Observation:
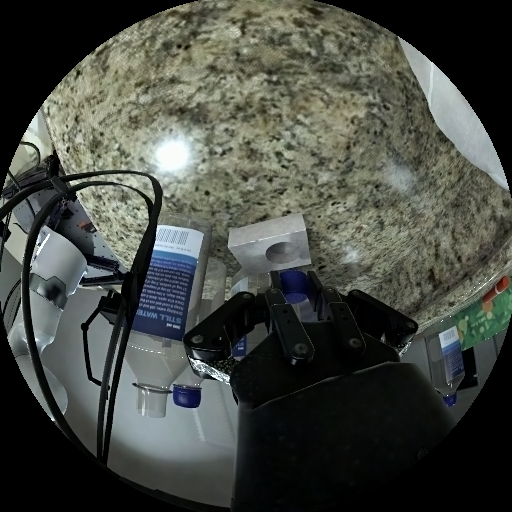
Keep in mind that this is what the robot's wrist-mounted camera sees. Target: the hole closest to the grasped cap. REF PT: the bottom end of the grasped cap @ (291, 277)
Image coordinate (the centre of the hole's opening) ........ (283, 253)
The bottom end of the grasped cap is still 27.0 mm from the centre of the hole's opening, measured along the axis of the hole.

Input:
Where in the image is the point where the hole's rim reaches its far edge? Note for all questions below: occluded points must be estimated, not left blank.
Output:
(284, 263)
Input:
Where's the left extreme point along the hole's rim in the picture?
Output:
(265, 255)
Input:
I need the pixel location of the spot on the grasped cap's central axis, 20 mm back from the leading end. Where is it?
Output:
(292, 297)
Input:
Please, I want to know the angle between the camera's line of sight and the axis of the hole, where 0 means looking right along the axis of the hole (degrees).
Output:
53°
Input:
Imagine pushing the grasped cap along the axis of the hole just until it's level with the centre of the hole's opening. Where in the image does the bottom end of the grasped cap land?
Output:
(288, 255)
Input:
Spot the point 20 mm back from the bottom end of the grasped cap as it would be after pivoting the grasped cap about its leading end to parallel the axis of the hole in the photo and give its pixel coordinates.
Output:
(293, 297)
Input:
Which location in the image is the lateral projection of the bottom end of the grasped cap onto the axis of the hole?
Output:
(285, 276)
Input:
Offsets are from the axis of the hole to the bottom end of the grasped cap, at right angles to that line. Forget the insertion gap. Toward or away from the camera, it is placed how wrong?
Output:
Too far away from the camera
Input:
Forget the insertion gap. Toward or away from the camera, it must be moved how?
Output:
Toward the camera
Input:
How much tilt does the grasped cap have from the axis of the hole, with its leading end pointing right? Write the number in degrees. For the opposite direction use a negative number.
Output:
1
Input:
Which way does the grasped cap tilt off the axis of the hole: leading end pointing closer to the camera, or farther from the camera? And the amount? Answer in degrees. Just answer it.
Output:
Farther, 1°
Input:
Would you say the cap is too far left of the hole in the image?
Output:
No
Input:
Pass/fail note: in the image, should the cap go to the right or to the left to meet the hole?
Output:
To the left
